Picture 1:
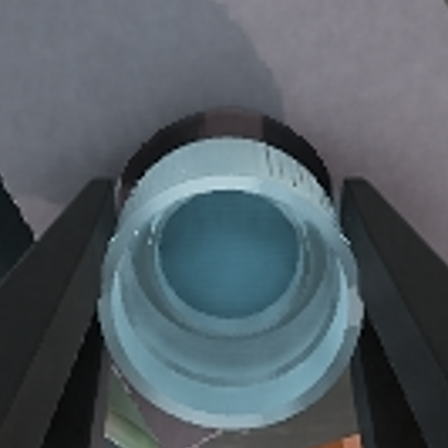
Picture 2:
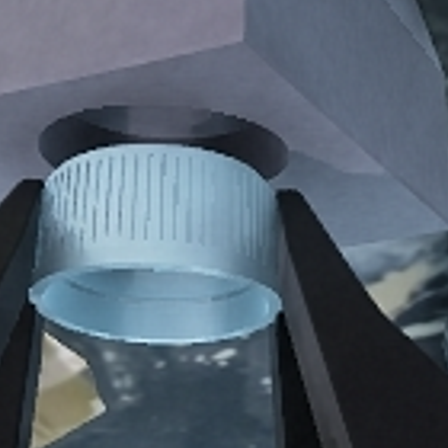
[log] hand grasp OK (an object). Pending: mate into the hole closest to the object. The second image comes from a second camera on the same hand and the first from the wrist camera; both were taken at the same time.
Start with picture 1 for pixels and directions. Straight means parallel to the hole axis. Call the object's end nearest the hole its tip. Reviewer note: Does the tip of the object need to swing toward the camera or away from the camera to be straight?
The tip needs to swing 6° away from the camera.
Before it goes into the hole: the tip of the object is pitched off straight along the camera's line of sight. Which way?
Toward the lens
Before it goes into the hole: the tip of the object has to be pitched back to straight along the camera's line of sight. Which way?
Away from the lens
